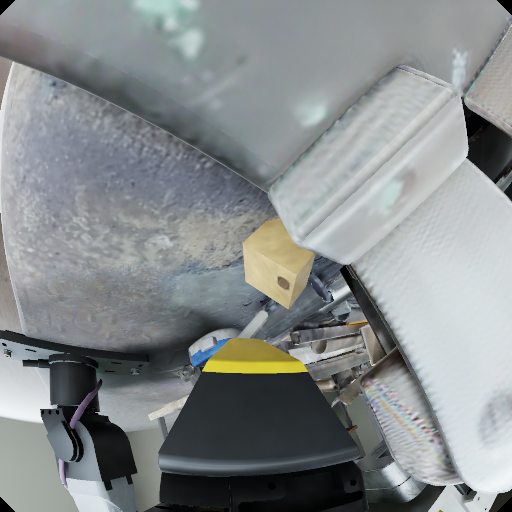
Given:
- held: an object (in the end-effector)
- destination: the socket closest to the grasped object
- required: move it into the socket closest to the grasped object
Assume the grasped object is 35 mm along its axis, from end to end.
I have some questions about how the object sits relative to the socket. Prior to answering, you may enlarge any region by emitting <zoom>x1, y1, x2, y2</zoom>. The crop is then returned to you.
<zoom>220, 250, 340, 370</zoom>
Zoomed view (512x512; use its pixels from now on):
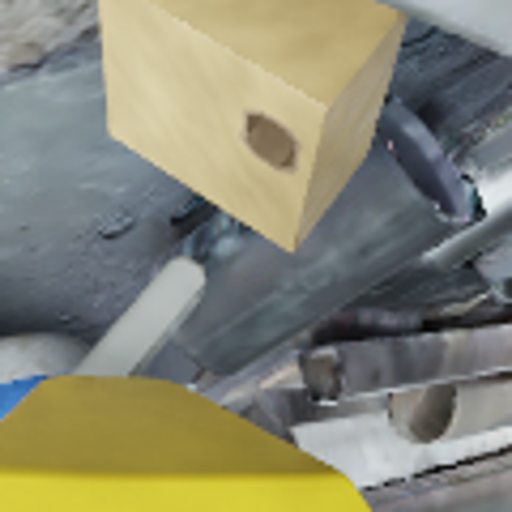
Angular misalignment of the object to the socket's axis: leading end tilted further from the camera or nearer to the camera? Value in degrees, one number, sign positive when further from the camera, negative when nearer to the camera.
17
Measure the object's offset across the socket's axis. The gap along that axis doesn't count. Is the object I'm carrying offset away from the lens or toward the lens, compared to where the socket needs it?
It's offset toward the lens.
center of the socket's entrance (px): [270, 141]
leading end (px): [192, 272]
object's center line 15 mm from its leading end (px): [128, 348]
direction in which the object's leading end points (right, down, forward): [0.53, -0.46, 0.71]
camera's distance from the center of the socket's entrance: 15.0 cm
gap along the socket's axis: 25 mm
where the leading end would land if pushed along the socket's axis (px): [298, 142]
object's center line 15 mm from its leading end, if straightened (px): [119, 358]
